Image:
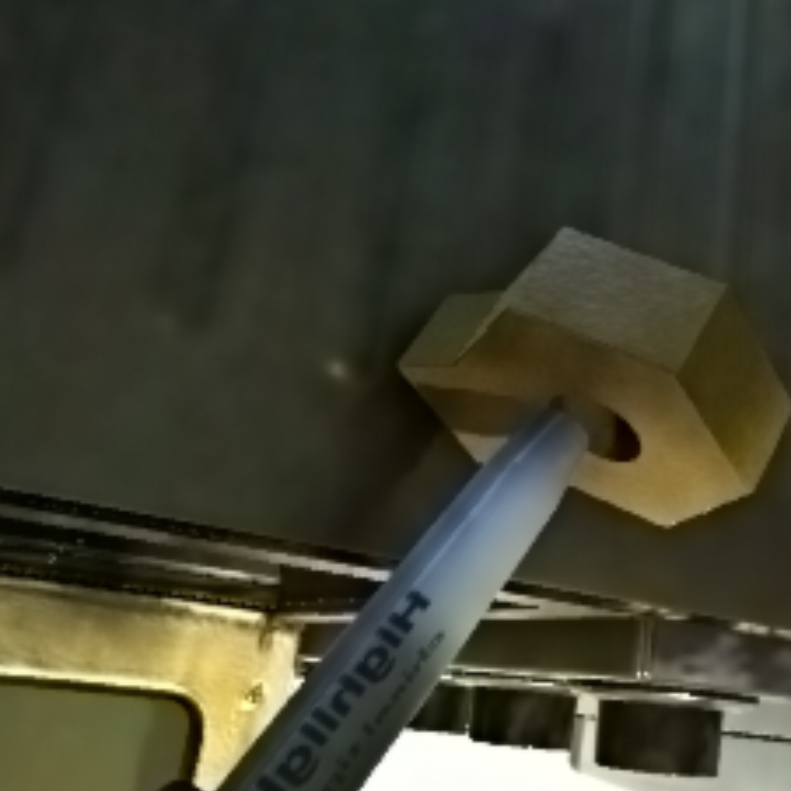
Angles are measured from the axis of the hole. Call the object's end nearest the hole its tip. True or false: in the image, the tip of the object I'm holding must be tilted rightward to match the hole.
False
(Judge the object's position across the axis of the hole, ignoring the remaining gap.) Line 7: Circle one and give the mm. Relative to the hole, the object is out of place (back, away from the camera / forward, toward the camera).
Back, away from the camera, 2 mm
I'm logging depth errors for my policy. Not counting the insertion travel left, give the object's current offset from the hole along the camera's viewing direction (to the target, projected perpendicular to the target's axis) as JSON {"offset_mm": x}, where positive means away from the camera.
{"offset_mm": 2}
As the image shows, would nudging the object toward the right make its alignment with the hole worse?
No
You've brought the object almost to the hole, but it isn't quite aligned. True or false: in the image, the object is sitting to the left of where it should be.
True
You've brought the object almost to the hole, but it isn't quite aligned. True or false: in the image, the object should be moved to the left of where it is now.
False
